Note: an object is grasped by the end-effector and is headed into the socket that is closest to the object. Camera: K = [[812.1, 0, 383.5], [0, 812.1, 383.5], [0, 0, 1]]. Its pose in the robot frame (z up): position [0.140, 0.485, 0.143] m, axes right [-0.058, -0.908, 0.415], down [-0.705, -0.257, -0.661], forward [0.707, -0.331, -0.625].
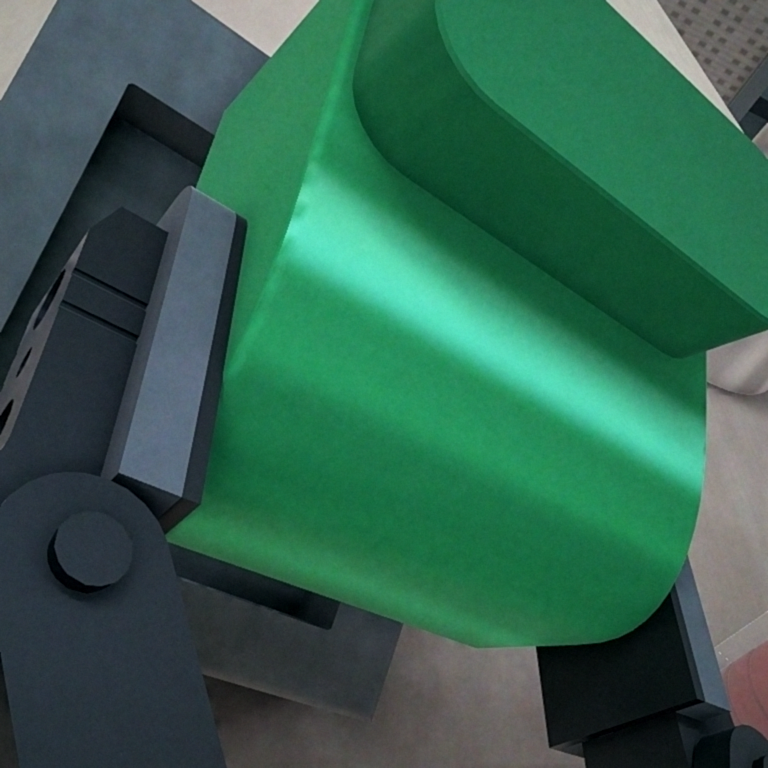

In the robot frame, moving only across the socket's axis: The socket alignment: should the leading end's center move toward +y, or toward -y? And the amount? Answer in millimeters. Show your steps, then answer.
Move toward the bottom of the picture ≈ -4.6 mm, along [-0.68, -0.41, -0.60]
Move further from the camera ≈ -11.9 mm, along [0.44, -0.89, 0.11]
y: -4.6 × -0.41 + -11.9 × -0.89 = 12.5 mm
Final answer: +y, 12.5 mm

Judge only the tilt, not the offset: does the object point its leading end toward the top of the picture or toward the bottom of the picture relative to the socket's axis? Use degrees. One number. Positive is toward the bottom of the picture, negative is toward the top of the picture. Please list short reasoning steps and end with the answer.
Leading end at (351, 380)
50 mm back along its center line: (633, 244)
If it were straight, that would be at (613, 346)
The difference has a component of 99.0 px toward the top of the picture
At about 10.2 px/mm, that's 99.0 / 10.2 = 9.7 mm
Its rear end leans asin(9.7 / 50) = 11° that way, so its leading end points toward the bottom of the picture
Final answer: 11

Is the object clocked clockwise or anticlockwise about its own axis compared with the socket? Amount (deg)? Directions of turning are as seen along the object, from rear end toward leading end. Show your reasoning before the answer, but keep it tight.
Across its leading end, its midline runs from (159, 283) to (502, 457)
Matched to the socket, that would run from (161, 279) to (501, 460)
So it's rolled about 1° anticlockwise
Final answer: anticlockwise, 1°

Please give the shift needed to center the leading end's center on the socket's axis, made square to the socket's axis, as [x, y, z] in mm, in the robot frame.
[-2.1, 12.5, 1.4]

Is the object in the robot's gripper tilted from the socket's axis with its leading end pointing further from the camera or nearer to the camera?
nearer

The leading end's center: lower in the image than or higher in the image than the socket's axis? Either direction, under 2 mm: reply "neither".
lower

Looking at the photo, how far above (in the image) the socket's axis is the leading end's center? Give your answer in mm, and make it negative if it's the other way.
-4.6

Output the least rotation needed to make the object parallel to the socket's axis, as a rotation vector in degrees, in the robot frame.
[0, -13, -3]

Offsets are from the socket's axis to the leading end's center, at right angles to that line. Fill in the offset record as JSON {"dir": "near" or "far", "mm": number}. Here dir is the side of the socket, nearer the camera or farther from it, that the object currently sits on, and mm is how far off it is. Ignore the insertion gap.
{"dir": "far", "mm": 11.9}

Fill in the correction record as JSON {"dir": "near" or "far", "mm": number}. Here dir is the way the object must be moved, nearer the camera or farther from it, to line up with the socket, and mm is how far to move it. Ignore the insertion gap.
{"dir": "near", "mm": 11.9}

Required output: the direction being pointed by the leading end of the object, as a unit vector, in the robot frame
[0.38, 0.22, -0.90]

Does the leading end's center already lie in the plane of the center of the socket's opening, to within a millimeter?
no
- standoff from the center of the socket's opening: 14.4 mm
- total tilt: 14°
